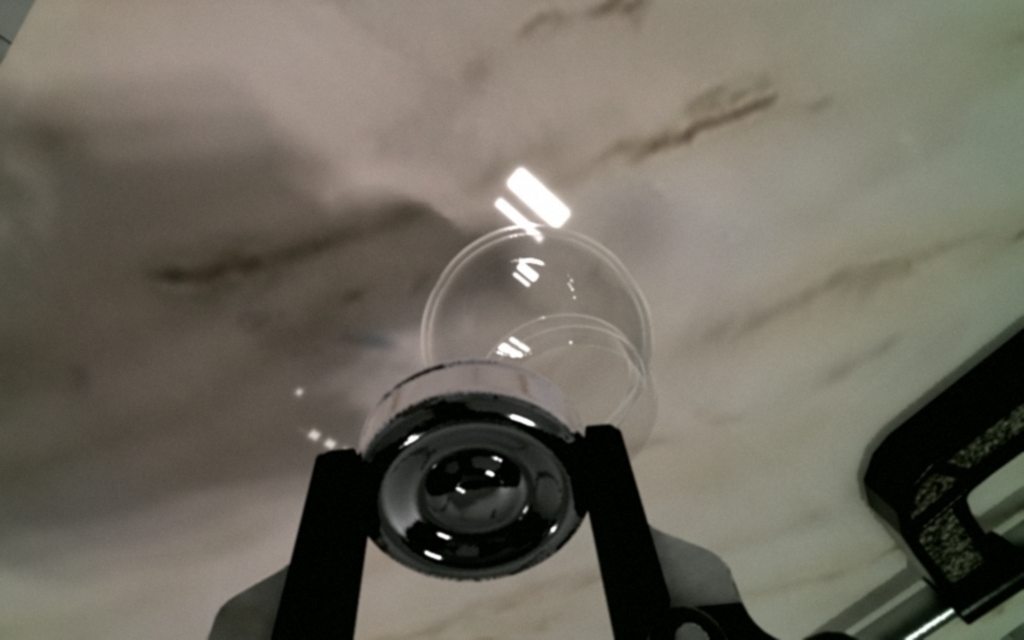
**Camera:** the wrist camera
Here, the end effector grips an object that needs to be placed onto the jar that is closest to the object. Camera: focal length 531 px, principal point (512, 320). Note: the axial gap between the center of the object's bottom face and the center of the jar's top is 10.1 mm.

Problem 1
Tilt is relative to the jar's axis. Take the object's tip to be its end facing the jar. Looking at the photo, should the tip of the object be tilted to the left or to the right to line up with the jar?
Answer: To the left.

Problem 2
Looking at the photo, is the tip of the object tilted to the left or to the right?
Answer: To the right.

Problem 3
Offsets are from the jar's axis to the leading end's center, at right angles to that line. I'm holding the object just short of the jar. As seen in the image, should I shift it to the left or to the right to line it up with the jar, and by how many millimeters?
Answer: To the right, 25.4 mm

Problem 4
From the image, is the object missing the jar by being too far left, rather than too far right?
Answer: Yes
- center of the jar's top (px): (572, 420)
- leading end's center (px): (474, 456)
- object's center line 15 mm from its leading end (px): (475, 502)
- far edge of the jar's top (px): (588, 489)
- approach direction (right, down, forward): [-0.15, -0.40, 0.91]
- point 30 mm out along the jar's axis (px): (608, 503)
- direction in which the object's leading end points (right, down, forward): [-0.08, -0.41, 0.91]
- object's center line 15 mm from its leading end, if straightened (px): (480, 501)
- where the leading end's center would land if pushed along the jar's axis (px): (470, 430)
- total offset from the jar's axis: 26.2 mm
